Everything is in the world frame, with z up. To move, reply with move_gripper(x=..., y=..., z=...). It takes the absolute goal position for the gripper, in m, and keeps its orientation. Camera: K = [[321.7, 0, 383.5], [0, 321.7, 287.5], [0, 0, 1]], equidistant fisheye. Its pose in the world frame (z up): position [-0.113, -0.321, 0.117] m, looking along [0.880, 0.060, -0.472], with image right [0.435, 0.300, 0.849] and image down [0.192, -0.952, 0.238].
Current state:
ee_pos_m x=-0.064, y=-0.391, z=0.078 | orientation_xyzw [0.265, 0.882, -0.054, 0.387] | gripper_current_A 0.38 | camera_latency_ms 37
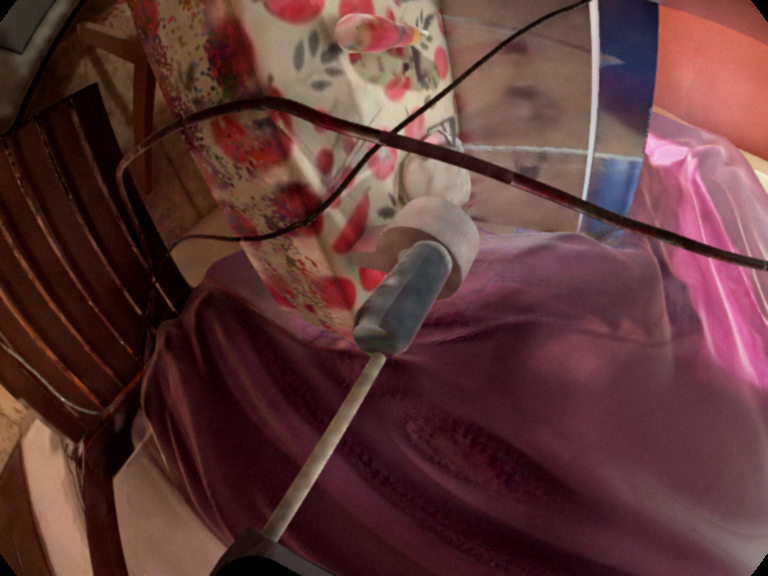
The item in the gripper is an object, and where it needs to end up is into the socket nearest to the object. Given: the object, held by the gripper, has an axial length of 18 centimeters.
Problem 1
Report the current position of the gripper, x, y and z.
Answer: x=-0.064, y=-0.391, z=0.078
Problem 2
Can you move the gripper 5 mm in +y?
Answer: move_gripper(x=-0.064, y=-0.386, z=0.078)
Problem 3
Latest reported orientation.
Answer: [0.265, 0.882, -0.054, 0.387]
